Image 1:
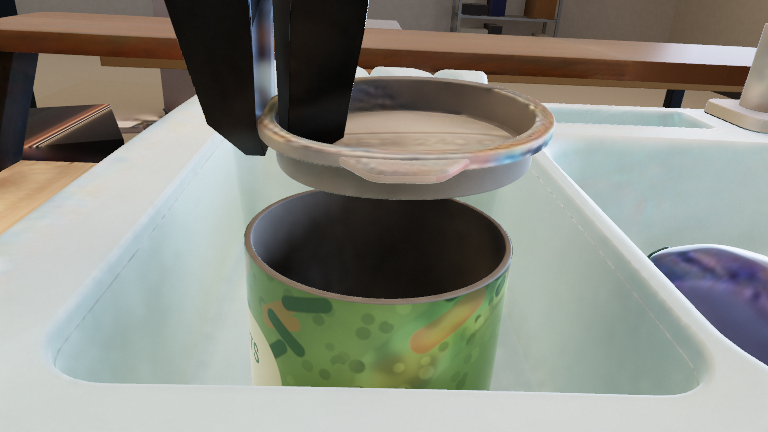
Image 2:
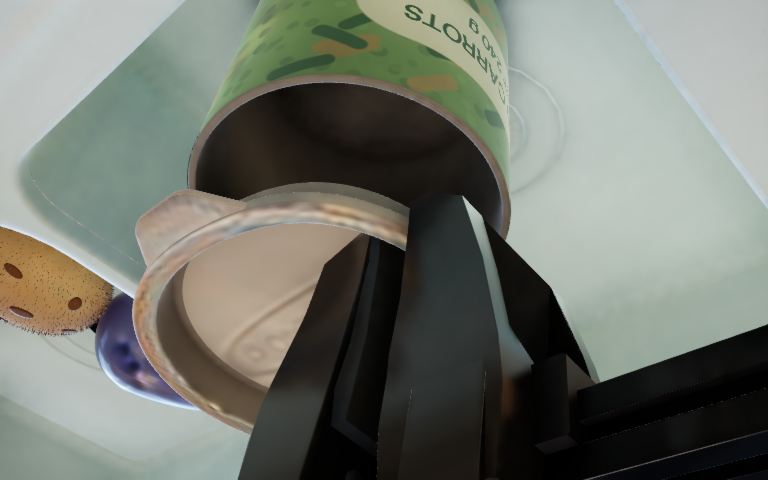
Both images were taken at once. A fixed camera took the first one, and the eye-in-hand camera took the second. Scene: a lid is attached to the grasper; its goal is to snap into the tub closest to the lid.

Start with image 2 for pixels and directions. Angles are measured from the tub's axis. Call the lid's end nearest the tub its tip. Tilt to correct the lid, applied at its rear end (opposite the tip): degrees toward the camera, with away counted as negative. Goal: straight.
-4°

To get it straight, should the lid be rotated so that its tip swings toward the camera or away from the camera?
Toward the camera

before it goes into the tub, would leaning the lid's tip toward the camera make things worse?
no

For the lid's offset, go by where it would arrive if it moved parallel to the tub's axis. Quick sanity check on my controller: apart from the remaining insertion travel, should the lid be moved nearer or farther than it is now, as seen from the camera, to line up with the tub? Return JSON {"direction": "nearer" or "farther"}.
{"direction": "nearer"}
